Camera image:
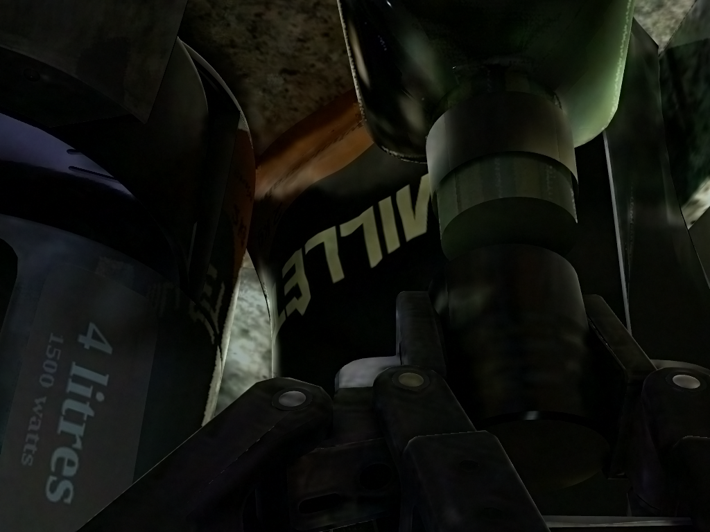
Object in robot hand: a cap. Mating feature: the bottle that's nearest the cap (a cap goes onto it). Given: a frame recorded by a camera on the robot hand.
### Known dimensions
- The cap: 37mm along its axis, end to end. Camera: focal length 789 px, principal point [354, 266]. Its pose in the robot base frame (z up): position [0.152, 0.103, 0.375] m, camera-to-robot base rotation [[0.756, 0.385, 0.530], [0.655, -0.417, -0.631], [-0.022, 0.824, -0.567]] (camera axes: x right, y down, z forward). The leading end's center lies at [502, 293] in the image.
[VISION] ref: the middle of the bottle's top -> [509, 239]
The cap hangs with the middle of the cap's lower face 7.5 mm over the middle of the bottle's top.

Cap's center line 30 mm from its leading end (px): [520, 422]
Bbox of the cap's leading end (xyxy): [427, 243, 578, 336]
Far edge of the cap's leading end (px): [507, 335]
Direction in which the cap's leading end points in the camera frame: [0.01, -0.76, 0.65]
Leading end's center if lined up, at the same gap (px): [512, 270]
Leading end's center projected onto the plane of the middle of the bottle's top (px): [499, 263]
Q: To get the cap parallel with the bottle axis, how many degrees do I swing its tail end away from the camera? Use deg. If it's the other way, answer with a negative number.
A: 5.4
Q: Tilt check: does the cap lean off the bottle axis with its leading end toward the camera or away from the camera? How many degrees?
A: Away, 5.4°
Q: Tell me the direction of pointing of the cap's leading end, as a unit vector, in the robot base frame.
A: [0.06, -0.08, -0.99]
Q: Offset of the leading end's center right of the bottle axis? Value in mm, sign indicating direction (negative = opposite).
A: -2.5
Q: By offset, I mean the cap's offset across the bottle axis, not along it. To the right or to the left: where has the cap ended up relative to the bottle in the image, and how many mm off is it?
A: To the left, 2.5 mm
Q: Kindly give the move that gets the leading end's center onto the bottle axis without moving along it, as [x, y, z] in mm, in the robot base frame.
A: [-5.0, 6.8, 0.0]
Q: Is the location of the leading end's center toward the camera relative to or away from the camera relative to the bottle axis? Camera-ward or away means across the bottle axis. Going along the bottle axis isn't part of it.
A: Away
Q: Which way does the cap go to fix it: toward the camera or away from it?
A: Toward the camera, 8.1 mm.
